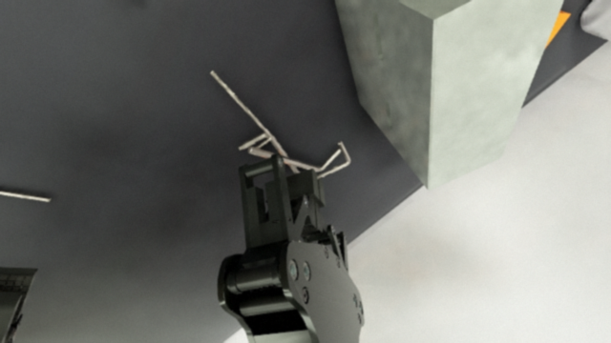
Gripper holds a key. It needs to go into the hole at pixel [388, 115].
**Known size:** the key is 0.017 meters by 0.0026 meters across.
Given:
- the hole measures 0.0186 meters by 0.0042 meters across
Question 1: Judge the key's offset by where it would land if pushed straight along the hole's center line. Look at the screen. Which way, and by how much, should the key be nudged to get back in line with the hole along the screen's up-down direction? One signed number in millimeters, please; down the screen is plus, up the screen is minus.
-7 mm
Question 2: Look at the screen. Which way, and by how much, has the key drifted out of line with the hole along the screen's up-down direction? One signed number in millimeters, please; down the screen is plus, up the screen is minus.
+7 mm
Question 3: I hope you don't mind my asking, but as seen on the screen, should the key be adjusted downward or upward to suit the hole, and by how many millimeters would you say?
Upward, 7 mm
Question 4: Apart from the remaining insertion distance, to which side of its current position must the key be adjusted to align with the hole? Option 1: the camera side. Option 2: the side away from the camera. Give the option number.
1
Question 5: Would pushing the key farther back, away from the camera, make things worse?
Yes
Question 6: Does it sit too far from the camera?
Yes.
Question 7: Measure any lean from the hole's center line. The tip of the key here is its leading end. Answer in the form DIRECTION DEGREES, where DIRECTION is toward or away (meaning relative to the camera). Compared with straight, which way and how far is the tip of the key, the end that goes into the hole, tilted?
toward 5
